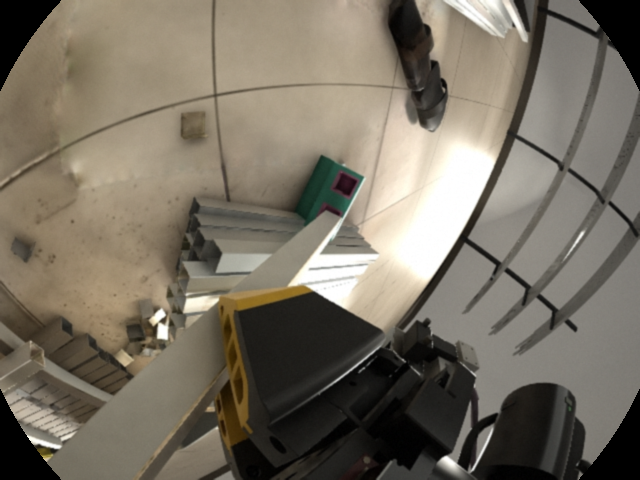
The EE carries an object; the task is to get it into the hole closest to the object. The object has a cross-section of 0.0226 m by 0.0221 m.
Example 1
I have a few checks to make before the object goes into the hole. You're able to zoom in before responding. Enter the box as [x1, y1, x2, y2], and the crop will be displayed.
[290, 180, 390, 280]
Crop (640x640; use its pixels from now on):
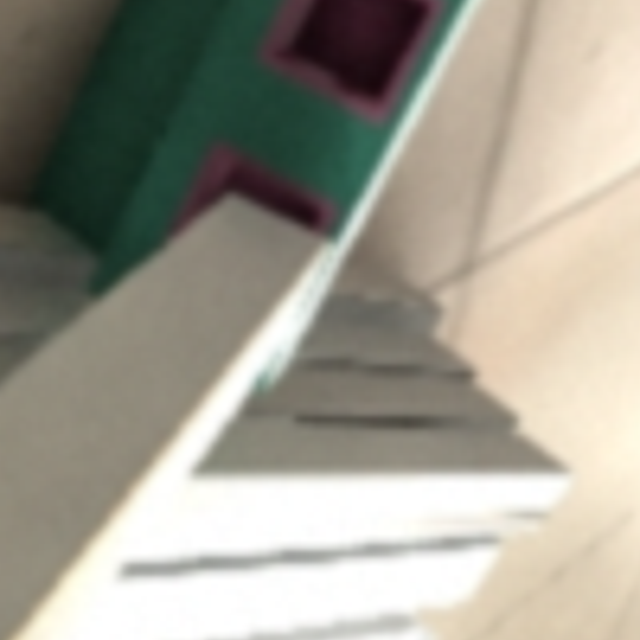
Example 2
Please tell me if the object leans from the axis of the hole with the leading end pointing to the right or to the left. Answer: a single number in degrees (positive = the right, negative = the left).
-1
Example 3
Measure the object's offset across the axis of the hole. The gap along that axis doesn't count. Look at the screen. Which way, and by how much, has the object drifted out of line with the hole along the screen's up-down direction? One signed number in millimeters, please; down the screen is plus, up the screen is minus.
+4 mm
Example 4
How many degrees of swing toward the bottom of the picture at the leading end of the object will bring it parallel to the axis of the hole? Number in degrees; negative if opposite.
4
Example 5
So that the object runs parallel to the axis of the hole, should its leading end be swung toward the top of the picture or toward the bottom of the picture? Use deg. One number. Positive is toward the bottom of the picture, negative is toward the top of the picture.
4
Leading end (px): x=258, y=265
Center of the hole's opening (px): x=246, y=233
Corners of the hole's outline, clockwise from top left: x=220, y=155, x=323, y=212, x=271, y=311, x=170, y=255
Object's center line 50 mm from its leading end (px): x=193, y=335
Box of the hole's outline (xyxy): [170, 155, 323, 311]
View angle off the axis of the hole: 16 degrees
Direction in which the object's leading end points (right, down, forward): [0.25, -0.31, 0.92]
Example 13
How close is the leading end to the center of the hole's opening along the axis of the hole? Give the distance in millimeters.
Unclear at this size: probably 0 to 16 mm. A closer look would settle it.
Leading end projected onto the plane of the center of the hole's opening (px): x=270, y=256
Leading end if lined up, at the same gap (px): x=233, y=241
